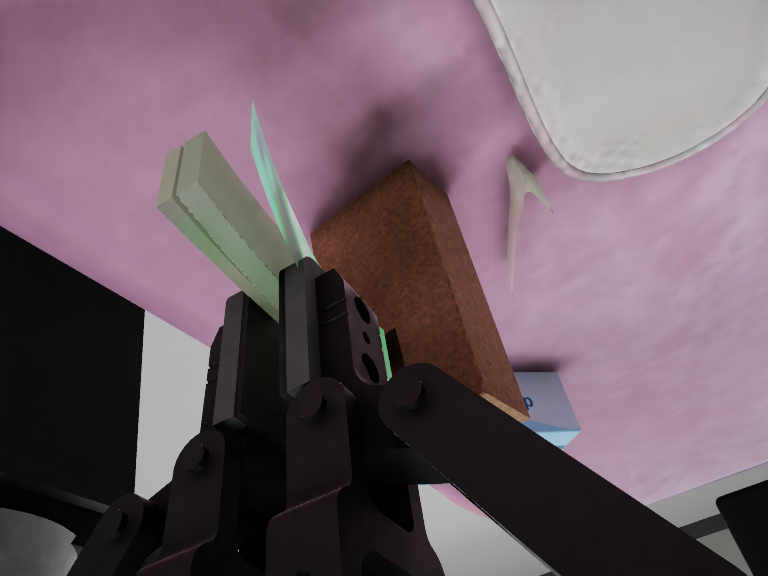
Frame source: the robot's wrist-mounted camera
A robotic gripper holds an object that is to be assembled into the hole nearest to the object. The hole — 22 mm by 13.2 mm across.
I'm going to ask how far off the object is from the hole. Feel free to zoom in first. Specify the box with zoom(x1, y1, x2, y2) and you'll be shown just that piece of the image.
zoom(140, 160, 450, 470)
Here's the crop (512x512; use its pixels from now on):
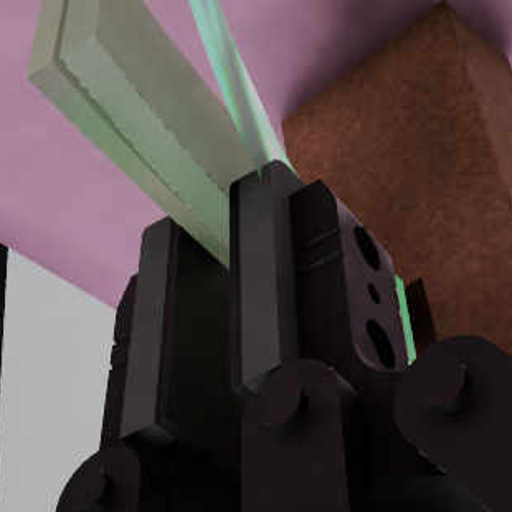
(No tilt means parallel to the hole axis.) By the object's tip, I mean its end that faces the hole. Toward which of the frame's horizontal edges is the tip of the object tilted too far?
Toward the bottom edge
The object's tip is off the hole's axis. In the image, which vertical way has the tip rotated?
Down
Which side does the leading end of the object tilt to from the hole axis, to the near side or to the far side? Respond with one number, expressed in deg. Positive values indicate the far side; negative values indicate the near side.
+1
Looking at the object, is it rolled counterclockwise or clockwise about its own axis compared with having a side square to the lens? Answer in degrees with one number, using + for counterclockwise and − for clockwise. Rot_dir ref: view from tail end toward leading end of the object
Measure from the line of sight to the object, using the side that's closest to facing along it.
-26
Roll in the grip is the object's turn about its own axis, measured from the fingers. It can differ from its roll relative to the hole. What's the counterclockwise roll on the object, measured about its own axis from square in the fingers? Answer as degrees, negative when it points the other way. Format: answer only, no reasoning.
+1
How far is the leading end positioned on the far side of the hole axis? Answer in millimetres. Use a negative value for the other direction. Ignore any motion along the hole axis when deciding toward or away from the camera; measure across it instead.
-1.8
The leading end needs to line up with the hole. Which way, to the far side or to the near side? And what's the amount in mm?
Far side, 1.8 mm
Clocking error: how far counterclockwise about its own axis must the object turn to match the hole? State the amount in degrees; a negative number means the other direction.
-1
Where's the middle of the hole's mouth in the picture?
(404, 345)
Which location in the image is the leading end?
(385, 334)
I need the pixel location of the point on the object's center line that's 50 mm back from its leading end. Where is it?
(203, 145)
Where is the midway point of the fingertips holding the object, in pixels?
(252, 265)
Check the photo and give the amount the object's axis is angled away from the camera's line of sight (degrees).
46 degrees
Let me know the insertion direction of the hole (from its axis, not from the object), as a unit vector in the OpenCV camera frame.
[0.62, 0.40, 0.68]
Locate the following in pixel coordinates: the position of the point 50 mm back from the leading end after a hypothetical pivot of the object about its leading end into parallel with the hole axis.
(152, 213)
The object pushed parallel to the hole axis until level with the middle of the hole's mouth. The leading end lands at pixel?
(411, 348)
